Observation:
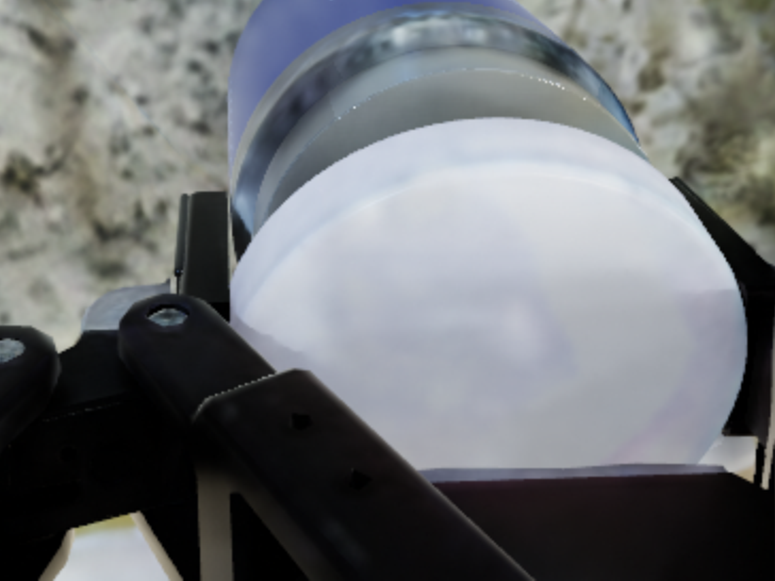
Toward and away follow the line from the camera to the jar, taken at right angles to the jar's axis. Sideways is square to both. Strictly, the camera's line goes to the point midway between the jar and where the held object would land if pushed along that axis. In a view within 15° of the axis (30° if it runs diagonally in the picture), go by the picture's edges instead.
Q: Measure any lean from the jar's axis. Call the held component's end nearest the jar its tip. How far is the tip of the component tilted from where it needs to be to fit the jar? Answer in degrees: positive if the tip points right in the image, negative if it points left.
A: +4.2°

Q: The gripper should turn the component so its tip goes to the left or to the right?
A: So the tip goes to the left.

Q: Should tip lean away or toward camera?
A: away

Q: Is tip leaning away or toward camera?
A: toward

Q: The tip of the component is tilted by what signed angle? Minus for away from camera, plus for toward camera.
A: +7.9°

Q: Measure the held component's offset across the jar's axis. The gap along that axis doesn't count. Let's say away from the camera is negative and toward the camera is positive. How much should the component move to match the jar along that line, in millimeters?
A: +4.6 mm

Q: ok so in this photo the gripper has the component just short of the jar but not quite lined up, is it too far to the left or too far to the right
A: too far to the left
